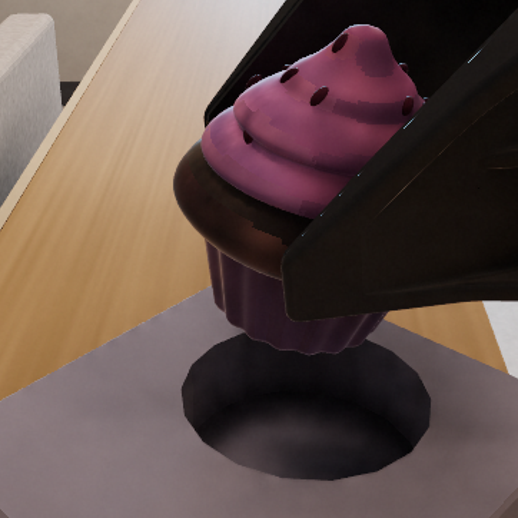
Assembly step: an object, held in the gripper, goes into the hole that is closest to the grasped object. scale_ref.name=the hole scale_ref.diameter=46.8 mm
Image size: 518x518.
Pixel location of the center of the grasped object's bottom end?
(292, 306)
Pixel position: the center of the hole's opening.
(303, 393)
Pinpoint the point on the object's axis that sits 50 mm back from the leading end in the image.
(351, 64)
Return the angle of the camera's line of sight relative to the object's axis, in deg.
56 deg
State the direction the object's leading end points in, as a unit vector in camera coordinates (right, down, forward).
[-0.12, 0.86, 0.50]
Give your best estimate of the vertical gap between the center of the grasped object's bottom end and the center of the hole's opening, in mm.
13.0 mm
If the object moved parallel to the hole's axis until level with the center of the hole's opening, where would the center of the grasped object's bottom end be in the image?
(290, 361)
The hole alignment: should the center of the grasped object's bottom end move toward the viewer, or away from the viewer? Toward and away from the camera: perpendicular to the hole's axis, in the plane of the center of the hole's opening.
toward
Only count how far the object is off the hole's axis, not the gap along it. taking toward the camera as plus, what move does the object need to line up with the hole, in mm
+10.3 mm
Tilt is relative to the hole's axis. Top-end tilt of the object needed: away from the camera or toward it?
The top end needs tilting 2° away from the camera.
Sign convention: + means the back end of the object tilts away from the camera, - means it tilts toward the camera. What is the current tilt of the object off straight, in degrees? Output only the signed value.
-2
